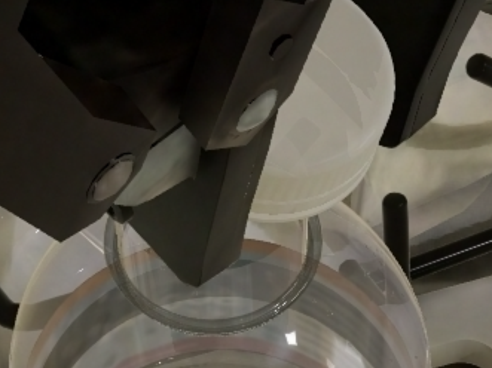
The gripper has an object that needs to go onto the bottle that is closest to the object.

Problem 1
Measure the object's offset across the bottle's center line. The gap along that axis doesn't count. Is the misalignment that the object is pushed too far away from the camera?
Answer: Yes
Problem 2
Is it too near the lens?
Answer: No
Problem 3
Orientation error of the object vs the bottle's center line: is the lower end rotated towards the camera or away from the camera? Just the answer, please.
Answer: away
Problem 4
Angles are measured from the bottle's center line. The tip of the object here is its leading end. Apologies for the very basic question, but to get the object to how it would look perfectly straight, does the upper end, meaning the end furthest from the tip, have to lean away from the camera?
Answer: Yes
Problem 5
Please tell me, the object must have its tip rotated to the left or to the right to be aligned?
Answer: To the right.
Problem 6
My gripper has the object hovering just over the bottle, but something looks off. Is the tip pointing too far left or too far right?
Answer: Too far left.
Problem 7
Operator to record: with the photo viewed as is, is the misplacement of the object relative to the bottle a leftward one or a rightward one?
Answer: Rightward
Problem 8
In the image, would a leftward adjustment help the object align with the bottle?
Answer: Yes
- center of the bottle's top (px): (213, 235)
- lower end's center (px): (262, 117)
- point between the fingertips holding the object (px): (255, 150)
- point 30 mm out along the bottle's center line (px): (207, 91)
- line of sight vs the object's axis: 31 degrees
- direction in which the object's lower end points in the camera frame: [-0.08, 0.44, 0.90]
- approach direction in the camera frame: [0.07, 0.57, 0.82]
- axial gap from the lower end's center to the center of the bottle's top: 16.7 mm
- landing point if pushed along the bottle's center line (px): (261, 194)
